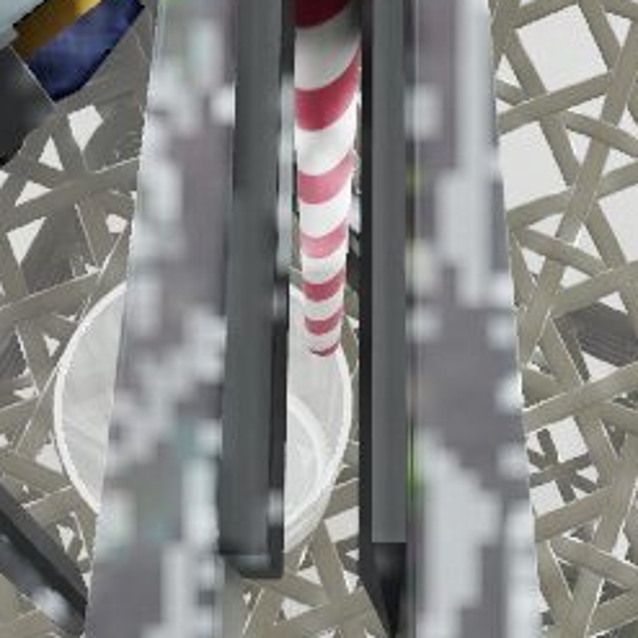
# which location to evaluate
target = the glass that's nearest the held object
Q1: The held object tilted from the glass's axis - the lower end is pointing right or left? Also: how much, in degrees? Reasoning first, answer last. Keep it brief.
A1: Lower end at (323, 339)
50 mm back along its center line: (323, 267)
If it were straight, that would be at (323, 270)
The difference has a component of 0.7 px right
At about 6.59 px/mm, that's 0.7 / 6.59 = 0.1 mm
Its rear end leans asin(0.1 / 50) = 0° that way
So: 0°
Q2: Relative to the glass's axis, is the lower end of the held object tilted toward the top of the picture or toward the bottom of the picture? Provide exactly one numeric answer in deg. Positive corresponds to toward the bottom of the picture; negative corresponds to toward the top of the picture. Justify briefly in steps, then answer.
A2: Lower end at (323, 339)
50 mm back along its center line: (323, 267)
If it were straight, that would be at (323, 270)
The difference has a component of 3.1 px toward the top of the picture
At about 6.36 px/mm, that's 3.1 / 6.36 = 0.5 mm
Its rear end leans asin(0.5 / 50) = 1° that way, so its lower end points toward the bottom of the picture
So: 1
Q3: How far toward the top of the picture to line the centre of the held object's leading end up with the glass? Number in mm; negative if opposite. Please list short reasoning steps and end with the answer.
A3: Lower end at (323, 339), glass at (202, 401)
Gap along the axis ≈ 6.5 mm
Pushed straight in, it lands at (323, 346)
Its miss has a component of 54.6 px toward the top of the picture
Scale that way ≈ 5.1 px/mm
Offset = 54.6 / 5.1 = 10.7 mm
So: -10.7
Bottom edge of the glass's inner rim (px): (198, 546)
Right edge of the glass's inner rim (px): (344, 401)
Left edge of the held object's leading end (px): (305, 339)
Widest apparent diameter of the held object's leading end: 35 px
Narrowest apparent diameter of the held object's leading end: 33 px
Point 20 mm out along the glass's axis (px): (192, 382)
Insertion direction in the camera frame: [0.00, 0.27, 0.96]
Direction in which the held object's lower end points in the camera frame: [0.00, 0.28, 0.96]
